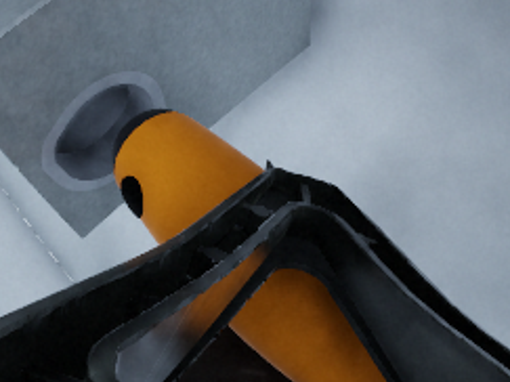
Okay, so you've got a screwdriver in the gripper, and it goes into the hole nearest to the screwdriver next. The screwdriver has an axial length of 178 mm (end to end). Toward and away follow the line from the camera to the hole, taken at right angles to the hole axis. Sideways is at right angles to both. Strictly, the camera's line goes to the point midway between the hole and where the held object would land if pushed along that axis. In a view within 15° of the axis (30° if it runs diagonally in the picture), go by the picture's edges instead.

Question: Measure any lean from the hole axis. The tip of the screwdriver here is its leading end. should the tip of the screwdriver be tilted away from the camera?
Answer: no

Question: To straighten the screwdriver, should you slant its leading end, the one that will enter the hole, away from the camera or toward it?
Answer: toward

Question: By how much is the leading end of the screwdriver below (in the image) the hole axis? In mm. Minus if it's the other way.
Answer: -5

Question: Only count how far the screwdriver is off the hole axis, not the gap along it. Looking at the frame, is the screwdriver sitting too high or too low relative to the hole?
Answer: Too high

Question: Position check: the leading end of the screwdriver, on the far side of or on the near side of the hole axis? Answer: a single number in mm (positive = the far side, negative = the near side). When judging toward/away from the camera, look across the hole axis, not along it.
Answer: -4

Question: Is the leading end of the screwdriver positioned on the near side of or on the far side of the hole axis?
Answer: Near side

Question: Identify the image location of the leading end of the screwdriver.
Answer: [143, 141]

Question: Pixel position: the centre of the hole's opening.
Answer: [108, 134]

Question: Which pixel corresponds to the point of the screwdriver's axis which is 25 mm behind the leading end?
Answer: [208, 206]

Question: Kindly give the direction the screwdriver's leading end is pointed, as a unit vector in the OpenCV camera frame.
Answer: [-0.64, -0.57, 0.51]

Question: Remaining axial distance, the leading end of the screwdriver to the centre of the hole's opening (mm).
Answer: 12 mm

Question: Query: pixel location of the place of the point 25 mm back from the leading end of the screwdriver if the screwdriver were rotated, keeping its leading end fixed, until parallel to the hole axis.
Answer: [217, 208]

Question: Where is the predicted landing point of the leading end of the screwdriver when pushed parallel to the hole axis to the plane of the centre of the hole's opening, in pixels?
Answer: [114, 114]
